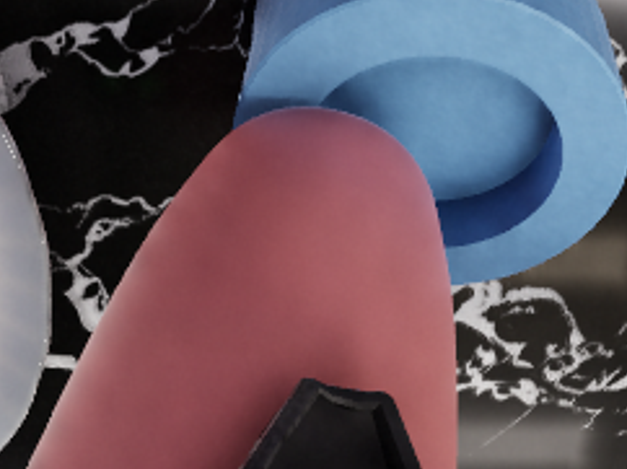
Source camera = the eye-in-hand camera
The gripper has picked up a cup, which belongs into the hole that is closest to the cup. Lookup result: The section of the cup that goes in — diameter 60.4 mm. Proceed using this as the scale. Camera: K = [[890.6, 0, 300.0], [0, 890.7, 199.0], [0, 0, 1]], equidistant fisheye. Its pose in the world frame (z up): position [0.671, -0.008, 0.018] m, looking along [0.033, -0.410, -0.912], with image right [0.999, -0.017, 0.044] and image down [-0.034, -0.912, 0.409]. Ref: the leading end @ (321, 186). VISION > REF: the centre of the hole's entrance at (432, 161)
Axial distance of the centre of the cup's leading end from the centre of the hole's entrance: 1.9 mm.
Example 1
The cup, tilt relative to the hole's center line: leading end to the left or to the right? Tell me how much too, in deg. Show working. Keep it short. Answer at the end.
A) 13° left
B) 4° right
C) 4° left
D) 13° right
Leading end at (321, 186)
50 mm back along its center line: (280, 356)
If it were straight, that would be at (299, 360)
The difference has a component of 19.4 px to the left
At about 4.93 px/mm, that's 19.4 / 4.93 = 3.9 mm
Its tail end leans asin(3.9 / 50) = 4° that way, so its leading end points to the right
Answer: B
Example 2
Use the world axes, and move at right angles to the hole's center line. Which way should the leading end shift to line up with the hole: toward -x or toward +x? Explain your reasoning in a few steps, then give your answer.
Move to the right ≈ 25.9 mm, along [0.99, -0.04, 0.14]
Move further from the camera ≈ -8.4 mm, along [0.02, -0.93, -0.37]
x: 25.9 × 0.99 + -8.4 × 0.02 = 25.5 mm
Answer: +x
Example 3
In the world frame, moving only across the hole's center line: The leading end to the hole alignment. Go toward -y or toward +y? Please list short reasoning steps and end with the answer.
Move to the right ≈ 25.9 mm, along [0.99, -0.04, 0.14]
Move further from the camera ≈ -8.4 mm, along [0.02, -0.93, -0.37]
y: 25.9 × -0.04 + -8.4 × -0.93 = 6.8 mm
Answer: +y
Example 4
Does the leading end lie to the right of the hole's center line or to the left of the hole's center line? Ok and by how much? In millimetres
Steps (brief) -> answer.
Leading end at (321, 186), hole at (432, 161)
Gap along the axis ≈ 1.9 mm
Pushed straight in, it lands at (321, 180)
Its miss has a component of 109.5 px to the left
Scale that way ≈ 4.22 px/mm
Offset = 109.5 / 4.22 = 25.9 mm
Answer: 25.9 mm left
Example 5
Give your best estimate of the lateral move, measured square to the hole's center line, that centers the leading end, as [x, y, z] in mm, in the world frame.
[25.5, 6.8, 6.9]
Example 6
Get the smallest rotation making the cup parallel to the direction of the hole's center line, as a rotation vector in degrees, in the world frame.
[1, 4, 2]
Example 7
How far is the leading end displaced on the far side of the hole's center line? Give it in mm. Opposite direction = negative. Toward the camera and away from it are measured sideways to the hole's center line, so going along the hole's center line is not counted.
8.4
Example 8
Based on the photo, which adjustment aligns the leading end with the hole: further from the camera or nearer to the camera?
nearer
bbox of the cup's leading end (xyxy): [218, 102, 427, 257]
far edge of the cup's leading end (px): (320, 256)
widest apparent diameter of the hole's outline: 261 px
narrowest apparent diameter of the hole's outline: 191 px
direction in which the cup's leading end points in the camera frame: [0.18, -0.70, 0.69]
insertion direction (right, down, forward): [0.10, -0.72, 0.69]
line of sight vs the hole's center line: 43°
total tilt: 5°
